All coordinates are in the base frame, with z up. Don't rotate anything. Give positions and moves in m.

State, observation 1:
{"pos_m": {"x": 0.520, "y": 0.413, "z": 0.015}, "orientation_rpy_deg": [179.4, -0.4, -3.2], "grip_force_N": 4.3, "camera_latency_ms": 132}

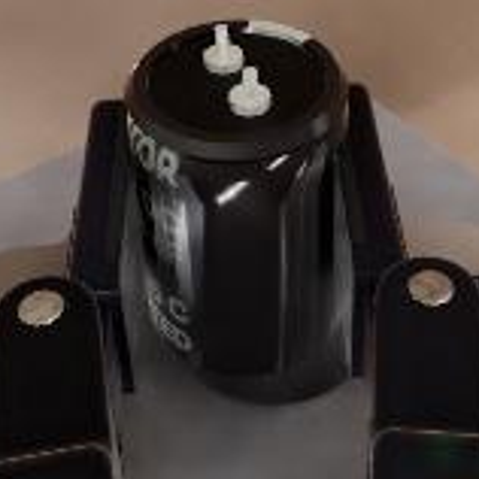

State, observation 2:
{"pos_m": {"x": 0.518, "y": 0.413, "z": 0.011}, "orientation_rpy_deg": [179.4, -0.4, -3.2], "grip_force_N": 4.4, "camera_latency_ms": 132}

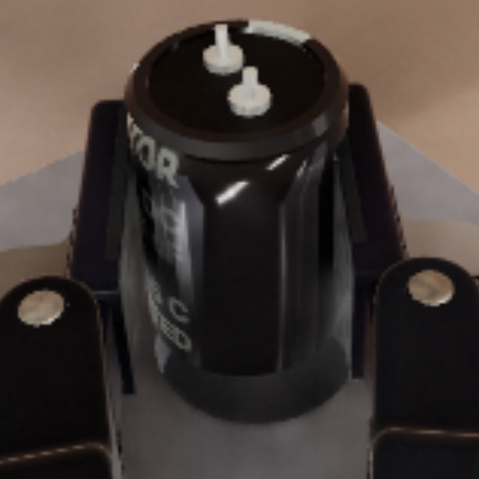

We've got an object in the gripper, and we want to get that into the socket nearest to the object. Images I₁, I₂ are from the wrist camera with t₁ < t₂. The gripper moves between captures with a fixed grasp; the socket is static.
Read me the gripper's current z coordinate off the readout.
0.011 m

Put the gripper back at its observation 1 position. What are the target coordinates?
{"x": 0.520, "y": 0.413, "z": 0.015}
